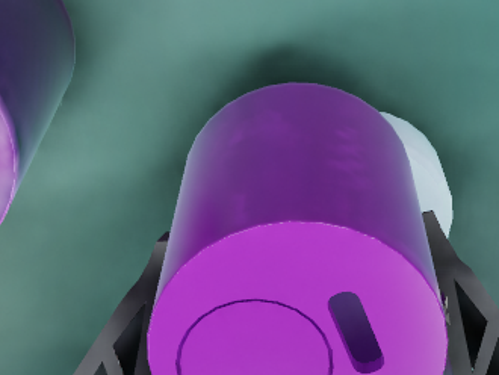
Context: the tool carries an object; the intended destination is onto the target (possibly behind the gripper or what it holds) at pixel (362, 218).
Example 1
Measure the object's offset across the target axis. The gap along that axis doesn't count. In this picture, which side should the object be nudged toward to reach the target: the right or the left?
It should be nudged toward the right.

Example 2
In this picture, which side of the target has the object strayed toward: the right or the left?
It has strayed toward the left.

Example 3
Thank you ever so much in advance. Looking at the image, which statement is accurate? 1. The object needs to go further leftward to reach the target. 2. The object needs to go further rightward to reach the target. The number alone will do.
2

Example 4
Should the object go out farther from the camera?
Yes

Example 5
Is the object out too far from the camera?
No
